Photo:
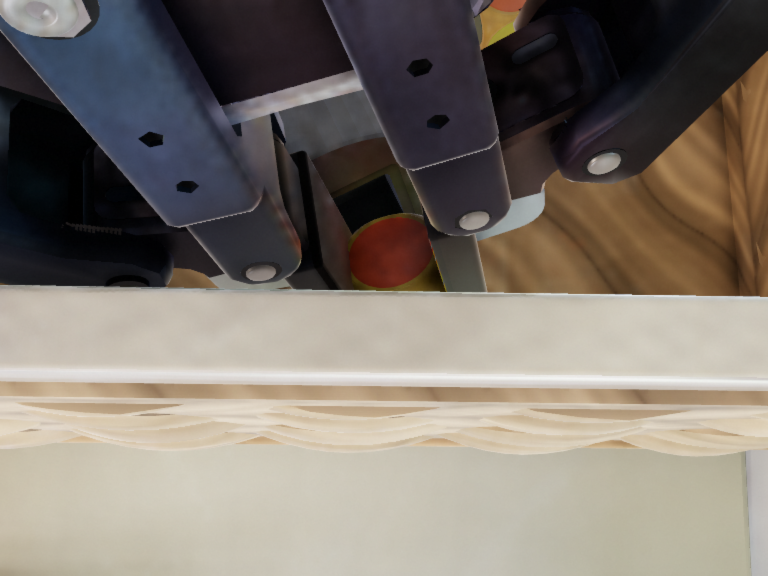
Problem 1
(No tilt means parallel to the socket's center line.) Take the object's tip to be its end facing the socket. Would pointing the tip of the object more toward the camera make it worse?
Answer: No

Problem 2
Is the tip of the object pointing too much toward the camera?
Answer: No

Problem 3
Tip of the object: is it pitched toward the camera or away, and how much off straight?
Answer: Away, 12°

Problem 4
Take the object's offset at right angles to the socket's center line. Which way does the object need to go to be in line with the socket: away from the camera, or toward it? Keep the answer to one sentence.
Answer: It needs to go toward the camera.

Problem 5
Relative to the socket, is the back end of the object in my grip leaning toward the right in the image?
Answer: No

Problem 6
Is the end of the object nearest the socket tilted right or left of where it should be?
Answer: right

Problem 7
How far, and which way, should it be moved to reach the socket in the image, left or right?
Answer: 5.7 mm left

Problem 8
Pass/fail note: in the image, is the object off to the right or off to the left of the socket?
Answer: Off to the right
